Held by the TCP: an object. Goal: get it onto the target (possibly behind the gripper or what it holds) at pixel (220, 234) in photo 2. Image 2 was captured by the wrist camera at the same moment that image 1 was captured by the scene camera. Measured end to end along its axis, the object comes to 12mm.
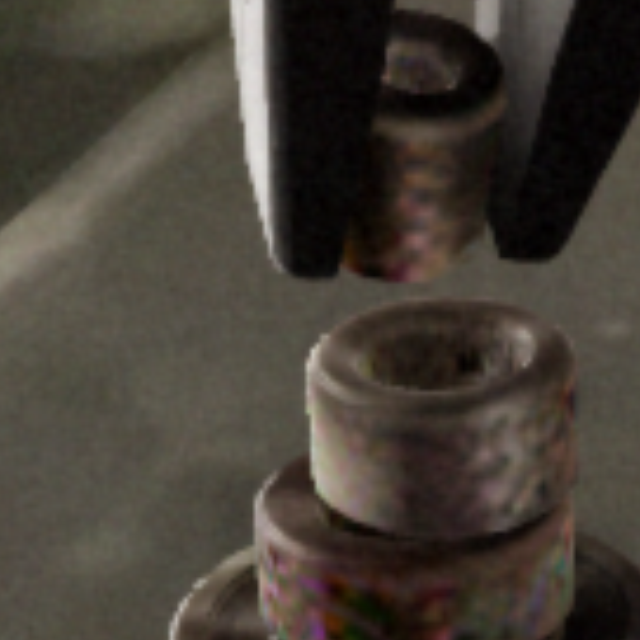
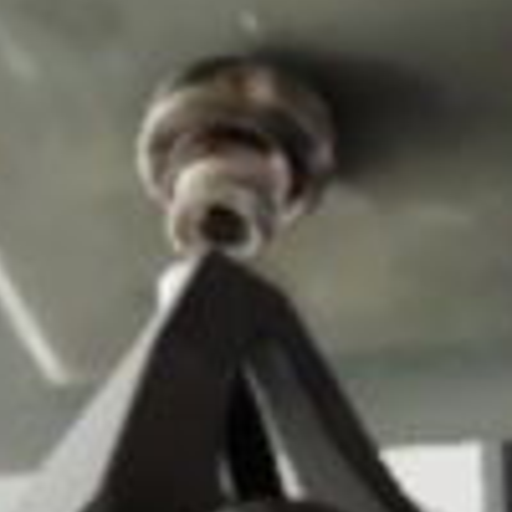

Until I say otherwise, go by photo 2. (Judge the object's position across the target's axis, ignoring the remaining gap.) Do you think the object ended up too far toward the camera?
No
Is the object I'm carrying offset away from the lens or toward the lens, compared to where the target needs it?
It's offset away from the lens.
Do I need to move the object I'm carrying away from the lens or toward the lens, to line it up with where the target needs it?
I need to move it toward the lens.
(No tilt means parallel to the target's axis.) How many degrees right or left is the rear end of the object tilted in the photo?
17° right.
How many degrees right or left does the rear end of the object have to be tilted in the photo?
17° left.
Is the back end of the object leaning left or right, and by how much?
Right, 17°
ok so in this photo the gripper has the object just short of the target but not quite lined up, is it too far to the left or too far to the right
too far to the left
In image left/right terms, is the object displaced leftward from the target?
Yes
